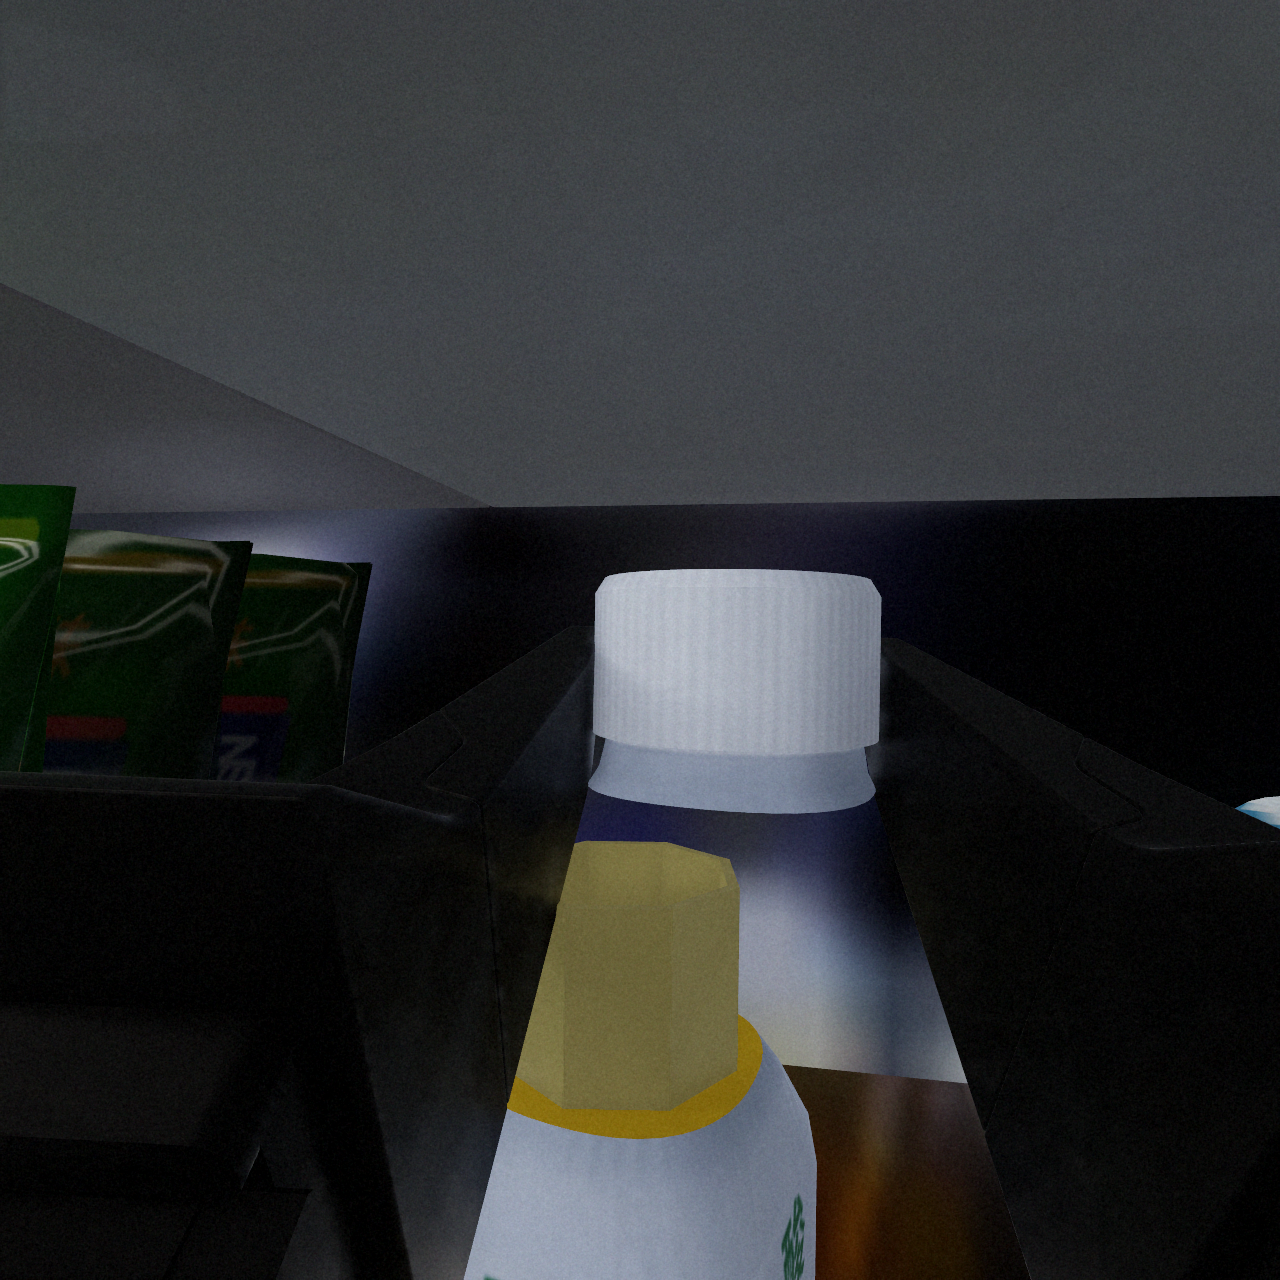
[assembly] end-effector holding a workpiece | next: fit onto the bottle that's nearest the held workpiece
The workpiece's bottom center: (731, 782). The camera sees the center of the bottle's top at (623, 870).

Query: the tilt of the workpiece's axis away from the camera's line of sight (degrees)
80°
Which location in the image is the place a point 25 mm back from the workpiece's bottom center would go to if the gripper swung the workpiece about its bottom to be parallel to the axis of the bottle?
(734, 591)
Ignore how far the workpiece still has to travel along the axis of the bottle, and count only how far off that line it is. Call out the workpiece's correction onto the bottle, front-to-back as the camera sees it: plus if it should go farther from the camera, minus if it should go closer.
-1.1 mm
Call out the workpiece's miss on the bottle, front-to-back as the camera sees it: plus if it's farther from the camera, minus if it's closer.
+1.1 mm
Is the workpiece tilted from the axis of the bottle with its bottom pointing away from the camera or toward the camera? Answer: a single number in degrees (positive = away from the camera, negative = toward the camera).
-1
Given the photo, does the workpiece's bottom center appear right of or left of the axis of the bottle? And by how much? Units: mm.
right, 14.0 mm
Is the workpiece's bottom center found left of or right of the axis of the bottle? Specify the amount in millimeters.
right, 14.0 mm
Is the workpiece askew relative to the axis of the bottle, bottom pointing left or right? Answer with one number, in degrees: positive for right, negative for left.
0
